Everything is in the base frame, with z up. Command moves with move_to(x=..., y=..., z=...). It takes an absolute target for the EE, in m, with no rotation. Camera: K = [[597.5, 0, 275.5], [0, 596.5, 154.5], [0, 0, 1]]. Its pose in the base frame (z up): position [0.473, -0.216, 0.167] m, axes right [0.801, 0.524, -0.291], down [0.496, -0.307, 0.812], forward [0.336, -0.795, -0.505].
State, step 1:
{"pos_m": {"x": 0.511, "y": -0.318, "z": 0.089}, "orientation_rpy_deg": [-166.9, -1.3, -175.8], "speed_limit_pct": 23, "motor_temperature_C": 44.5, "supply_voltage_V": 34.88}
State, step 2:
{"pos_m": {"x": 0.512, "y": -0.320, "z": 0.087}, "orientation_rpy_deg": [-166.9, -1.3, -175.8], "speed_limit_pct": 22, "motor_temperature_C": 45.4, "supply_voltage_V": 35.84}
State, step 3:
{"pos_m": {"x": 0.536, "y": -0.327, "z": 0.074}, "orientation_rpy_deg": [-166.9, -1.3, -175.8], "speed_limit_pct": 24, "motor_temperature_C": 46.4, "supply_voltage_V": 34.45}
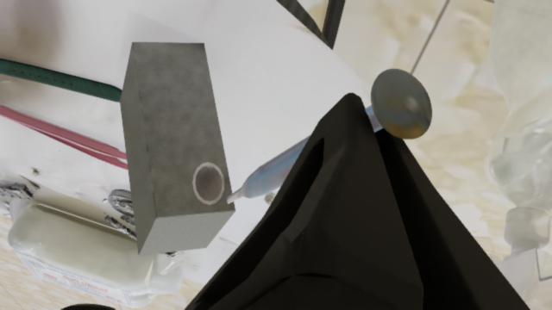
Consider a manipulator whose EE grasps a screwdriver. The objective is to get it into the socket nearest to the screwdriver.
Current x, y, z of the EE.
{"x": 0.536, "y": -0.327, "z": 0.074}
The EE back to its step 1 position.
move_to(x=0.511, y=-0.318, z=0.089)
